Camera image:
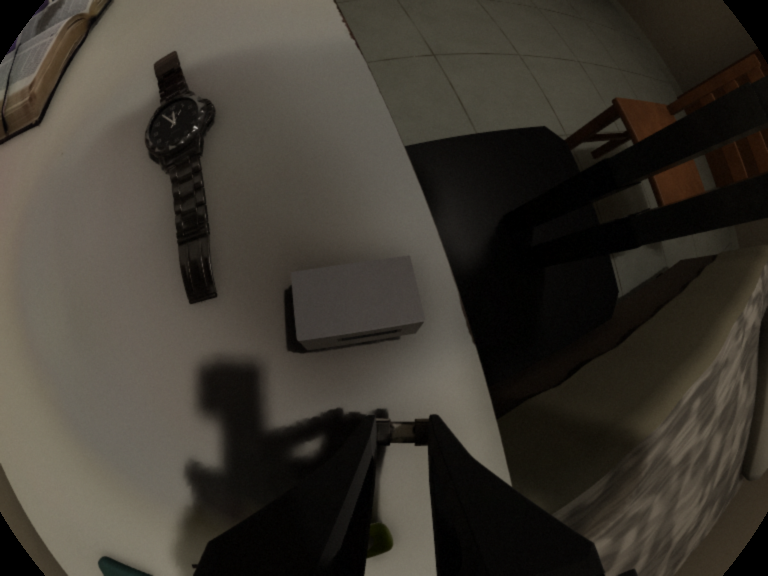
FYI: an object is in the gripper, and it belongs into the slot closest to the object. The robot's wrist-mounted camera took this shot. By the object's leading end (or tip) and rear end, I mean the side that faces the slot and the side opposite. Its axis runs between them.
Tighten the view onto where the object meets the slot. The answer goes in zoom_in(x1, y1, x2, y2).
zoom_in(280, 280, 450, 450)
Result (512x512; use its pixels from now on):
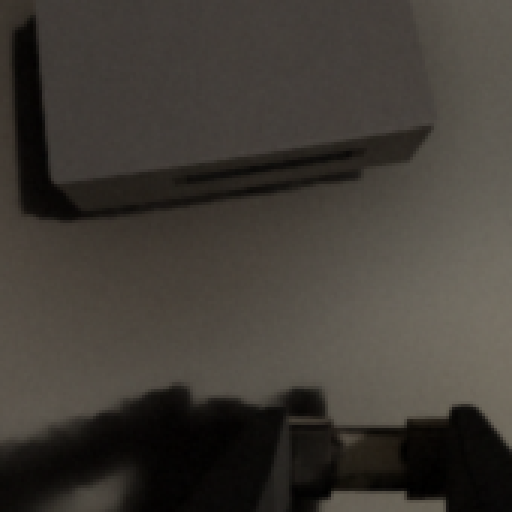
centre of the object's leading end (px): (369, 418)
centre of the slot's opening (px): (270, 166)
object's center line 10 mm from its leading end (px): (368, 496)
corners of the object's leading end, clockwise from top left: (286, 416), (452, 416), (450, 418), (287, 417)
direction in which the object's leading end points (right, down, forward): [0.02, -0.87, 0.49]

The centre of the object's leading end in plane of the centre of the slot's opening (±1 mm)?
no
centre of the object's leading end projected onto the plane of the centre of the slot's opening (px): (319, 162)

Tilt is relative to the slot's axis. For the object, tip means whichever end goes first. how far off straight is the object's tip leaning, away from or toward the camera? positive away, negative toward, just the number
+9°

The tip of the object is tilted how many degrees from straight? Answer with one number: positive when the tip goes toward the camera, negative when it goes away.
-9°

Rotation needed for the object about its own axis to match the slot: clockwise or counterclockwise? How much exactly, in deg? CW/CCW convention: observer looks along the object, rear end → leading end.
6° clockwise

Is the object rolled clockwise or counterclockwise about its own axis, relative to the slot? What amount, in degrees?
6° counterclockwise

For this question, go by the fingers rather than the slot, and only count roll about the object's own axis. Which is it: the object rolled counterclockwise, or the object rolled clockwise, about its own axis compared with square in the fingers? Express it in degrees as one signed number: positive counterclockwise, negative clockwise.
-1

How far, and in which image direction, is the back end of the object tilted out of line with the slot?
12° to the left

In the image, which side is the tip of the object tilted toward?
Right
